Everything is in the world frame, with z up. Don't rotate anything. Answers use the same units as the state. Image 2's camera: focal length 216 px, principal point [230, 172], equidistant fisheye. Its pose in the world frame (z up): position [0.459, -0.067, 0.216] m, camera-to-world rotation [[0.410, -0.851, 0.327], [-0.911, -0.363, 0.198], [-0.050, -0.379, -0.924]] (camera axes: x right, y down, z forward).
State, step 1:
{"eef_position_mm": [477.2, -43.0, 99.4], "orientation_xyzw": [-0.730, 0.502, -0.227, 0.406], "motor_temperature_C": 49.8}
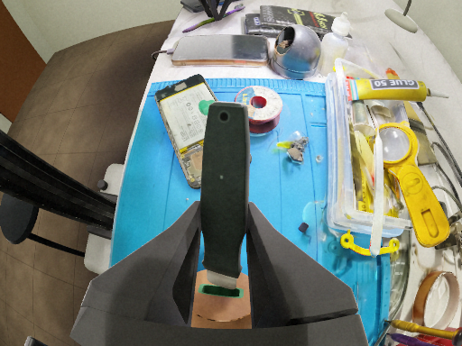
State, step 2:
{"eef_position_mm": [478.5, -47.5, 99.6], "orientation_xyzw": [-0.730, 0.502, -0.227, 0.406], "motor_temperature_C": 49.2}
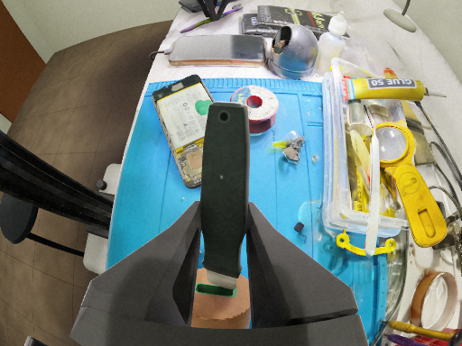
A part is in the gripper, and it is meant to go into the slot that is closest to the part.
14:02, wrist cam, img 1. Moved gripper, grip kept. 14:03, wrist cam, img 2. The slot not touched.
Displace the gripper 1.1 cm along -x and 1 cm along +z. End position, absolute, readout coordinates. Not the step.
[467.5, -47.5, 109.6]
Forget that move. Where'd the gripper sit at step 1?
[477.2, -43.0, 99.4]
